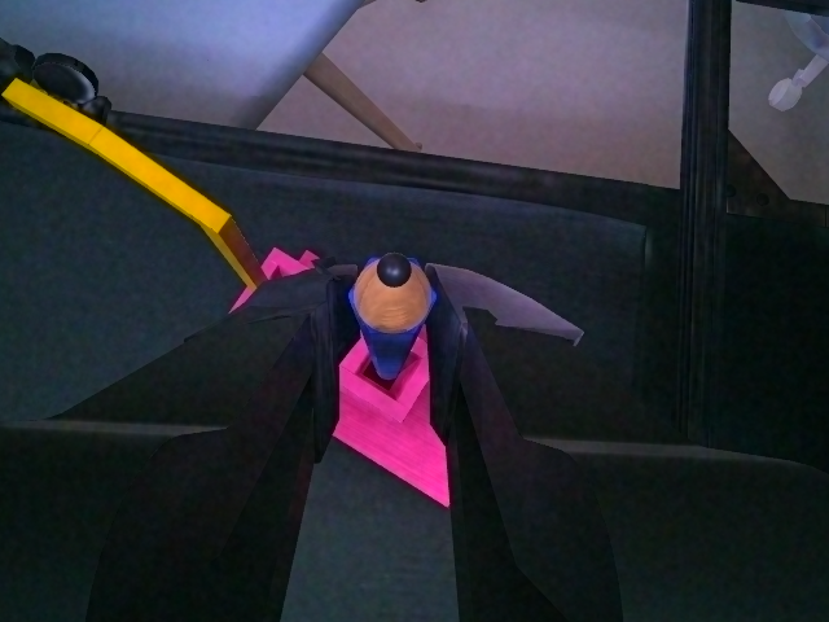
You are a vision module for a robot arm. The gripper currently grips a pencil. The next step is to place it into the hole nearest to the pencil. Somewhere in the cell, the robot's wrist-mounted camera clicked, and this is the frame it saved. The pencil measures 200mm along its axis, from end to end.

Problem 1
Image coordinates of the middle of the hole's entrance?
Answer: (388, 366)

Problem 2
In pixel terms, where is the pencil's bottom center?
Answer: (388, 367)

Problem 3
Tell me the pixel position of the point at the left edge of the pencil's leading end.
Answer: (375, 367)

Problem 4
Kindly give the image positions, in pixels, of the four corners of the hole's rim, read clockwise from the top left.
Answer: (381, 333), (421, 358), (396, 399), (355, 373)

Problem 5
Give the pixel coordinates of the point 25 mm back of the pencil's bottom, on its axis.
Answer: (388, 363)

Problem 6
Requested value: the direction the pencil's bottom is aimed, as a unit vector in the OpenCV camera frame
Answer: [-0.04, 0.14, 0.99]

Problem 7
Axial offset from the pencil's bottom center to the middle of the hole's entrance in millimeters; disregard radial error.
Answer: Hard to tell from nearly end-on: probably 0 to 20 mm. A side view would help.

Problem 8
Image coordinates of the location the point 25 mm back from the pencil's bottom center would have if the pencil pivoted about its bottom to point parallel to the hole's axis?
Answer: (392, 362)

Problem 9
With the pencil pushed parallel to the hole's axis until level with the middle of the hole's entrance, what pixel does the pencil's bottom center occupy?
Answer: (388, 367)

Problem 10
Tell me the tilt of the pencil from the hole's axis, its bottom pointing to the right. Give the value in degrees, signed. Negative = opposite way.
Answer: 3

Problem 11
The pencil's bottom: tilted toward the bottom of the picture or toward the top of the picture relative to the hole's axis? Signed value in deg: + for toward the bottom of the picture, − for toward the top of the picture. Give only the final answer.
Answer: -1
